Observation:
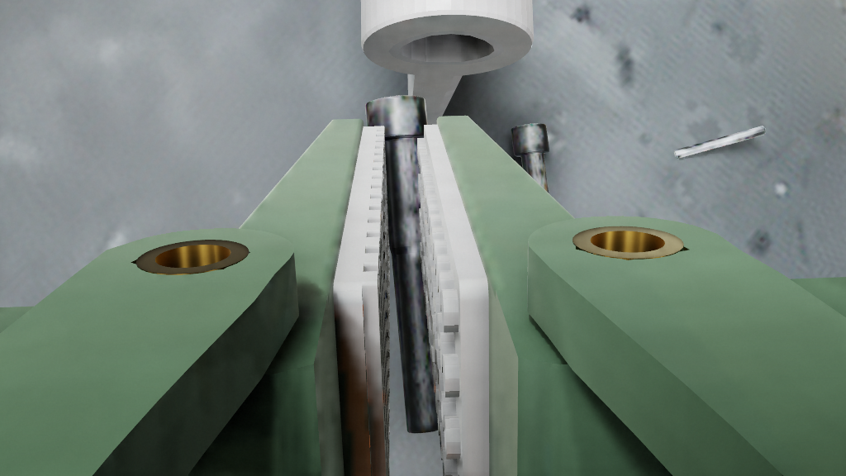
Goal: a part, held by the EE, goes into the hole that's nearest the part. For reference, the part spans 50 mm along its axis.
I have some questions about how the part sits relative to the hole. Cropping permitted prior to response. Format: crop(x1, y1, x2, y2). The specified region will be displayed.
crop(240, 0, 570, 330)
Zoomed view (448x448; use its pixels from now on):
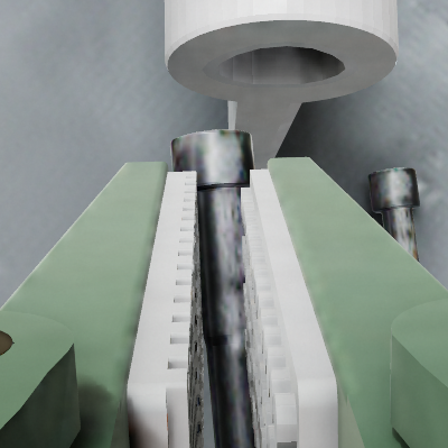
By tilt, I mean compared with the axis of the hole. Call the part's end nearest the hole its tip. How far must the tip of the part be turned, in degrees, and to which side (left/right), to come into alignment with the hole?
4.4 degrees, right
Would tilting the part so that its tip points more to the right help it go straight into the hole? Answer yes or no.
yes
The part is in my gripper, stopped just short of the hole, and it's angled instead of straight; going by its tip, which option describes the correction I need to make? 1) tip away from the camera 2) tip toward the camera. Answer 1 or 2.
1
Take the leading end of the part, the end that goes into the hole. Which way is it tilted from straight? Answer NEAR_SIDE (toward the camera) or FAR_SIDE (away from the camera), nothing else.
NEAR_SIDE
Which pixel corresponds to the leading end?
x=210, y=134
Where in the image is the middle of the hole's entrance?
x=281, y=66
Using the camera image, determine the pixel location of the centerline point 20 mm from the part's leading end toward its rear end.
x=227, y=312
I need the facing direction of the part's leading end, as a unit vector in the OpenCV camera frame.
[-0.10, -0.99, 0.06]
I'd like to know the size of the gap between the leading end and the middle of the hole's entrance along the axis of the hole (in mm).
8
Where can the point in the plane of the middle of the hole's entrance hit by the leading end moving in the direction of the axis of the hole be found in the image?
x=209, y=67
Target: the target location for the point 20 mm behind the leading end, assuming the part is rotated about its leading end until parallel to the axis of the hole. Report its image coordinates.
x=213, y=311
